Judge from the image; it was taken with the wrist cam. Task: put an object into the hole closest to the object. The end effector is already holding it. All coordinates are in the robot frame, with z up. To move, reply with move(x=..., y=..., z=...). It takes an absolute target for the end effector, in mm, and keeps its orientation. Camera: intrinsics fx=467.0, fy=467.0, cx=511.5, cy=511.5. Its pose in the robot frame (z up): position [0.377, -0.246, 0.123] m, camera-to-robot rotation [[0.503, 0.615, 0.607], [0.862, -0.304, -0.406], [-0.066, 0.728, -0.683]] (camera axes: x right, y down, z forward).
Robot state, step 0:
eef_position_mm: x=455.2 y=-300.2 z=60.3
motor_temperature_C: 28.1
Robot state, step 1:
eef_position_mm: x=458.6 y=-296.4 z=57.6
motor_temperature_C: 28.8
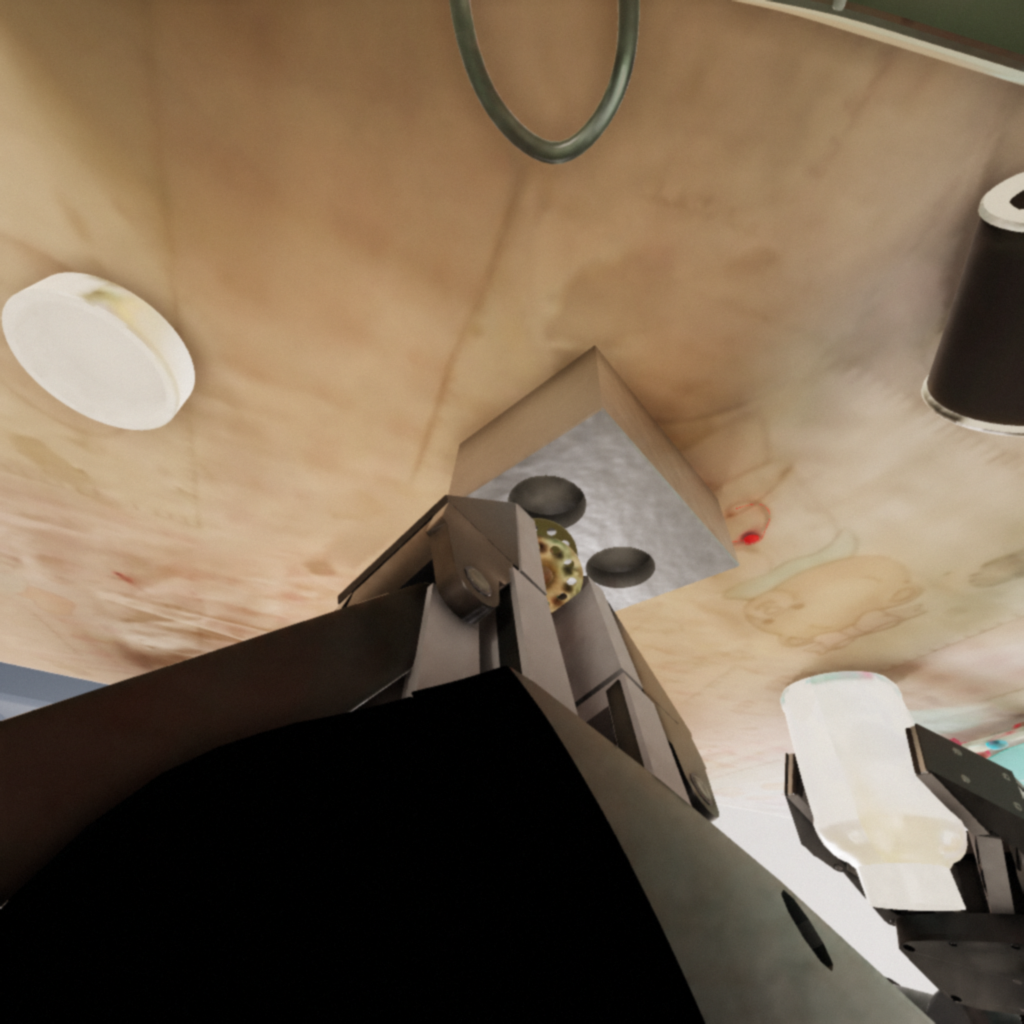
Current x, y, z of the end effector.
x=458.6 y=-296.4 z=57.6

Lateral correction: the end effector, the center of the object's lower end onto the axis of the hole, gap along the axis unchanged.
move(x=459.7, y=-294.7, z=57.6)

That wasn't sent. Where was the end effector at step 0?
x=455.2 y=-300.2 z=60.3
